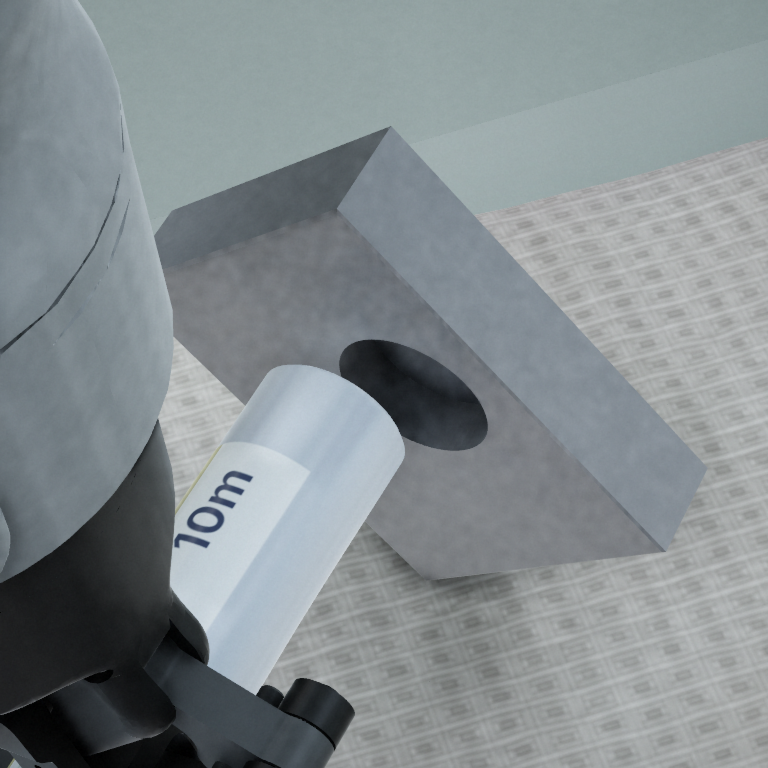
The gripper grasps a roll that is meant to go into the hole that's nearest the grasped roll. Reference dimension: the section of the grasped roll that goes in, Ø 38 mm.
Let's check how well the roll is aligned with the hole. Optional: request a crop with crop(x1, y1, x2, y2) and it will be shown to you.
crop(90, 210, 540, 660)
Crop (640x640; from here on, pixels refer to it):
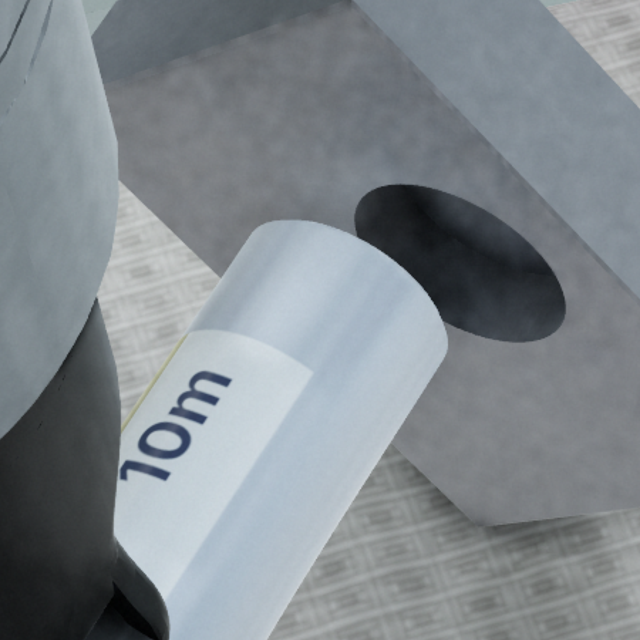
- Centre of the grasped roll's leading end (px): (350, 291)
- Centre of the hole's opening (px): (458, 264)
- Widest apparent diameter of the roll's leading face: 228 px
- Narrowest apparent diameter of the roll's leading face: 107 px
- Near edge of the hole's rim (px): (491, 213)
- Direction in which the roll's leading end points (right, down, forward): [0.47, -0.74, 0.49]
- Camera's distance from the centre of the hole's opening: 51.5 cm
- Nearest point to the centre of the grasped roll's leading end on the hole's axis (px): (427, 316)
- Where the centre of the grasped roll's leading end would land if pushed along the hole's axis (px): (382, 240)

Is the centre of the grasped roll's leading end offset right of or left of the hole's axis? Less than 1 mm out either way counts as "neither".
Left

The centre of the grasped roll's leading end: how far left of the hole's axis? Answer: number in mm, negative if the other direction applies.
+13.1

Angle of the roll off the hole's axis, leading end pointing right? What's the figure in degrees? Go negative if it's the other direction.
+1

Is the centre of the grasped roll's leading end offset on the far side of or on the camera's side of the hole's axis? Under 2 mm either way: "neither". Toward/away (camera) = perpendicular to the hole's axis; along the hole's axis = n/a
Far side

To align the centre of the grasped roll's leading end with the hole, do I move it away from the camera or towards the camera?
Towards
